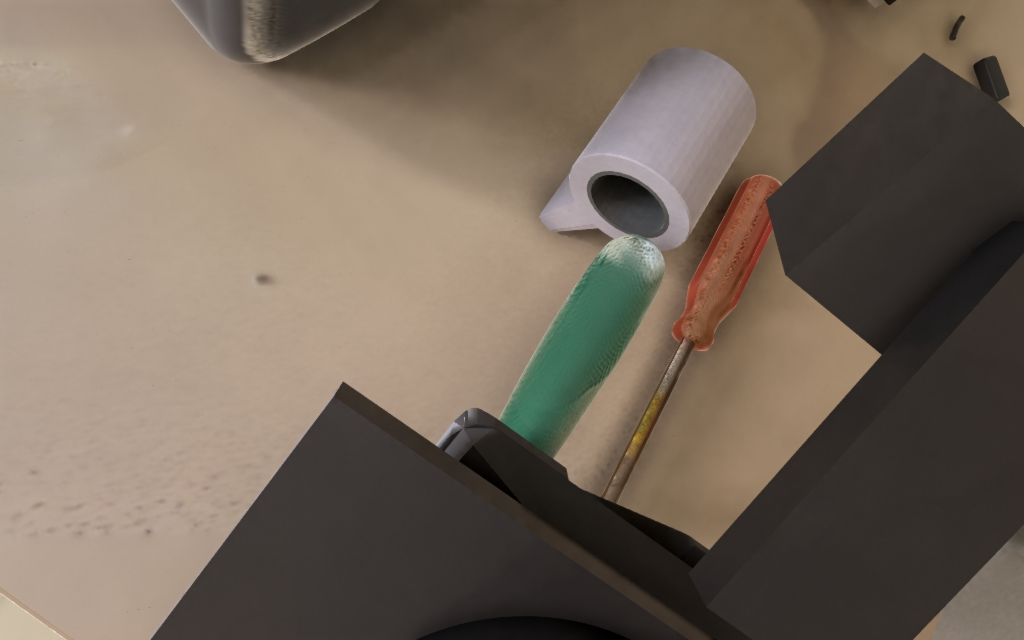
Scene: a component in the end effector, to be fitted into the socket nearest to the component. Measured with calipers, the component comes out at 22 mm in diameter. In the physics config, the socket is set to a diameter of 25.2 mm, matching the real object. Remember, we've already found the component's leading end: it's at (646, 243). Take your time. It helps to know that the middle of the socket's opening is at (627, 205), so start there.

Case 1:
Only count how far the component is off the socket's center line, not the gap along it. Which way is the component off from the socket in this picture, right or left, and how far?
Right, 10.8 mm
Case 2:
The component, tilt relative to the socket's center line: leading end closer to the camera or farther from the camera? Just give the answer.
closer
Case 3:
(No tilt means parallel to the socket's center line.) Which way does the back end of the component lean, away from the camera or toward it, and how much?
Away from the camera, 4 degrees.
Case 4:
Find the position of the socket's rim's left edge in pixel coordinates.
(591, 184)
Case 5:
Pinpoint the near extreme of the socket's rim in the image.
(639, 184)
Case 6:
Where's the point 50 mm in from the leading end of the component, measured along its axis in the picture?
(561, 380)
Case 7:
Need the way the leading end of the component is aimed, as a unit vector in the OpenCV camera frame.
[0.53, -0.80, 0.30]
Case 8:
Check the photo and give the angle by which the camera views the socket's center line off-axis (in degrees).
56°
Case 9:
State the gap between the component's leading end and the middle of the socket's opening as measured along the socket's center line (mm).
7.7 mm
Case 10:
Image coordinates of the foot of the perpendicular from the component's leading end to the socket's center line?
(615, 224)
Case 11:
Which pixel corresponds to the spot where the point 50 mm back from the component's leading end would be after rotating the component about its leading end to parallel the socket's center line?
(563, 377)
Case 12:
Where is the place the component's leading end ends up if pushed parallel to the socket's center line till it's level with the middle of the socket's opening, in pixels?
(657, 224)
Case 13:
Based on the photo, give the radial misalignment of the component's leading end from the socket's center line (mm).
10.8 mm
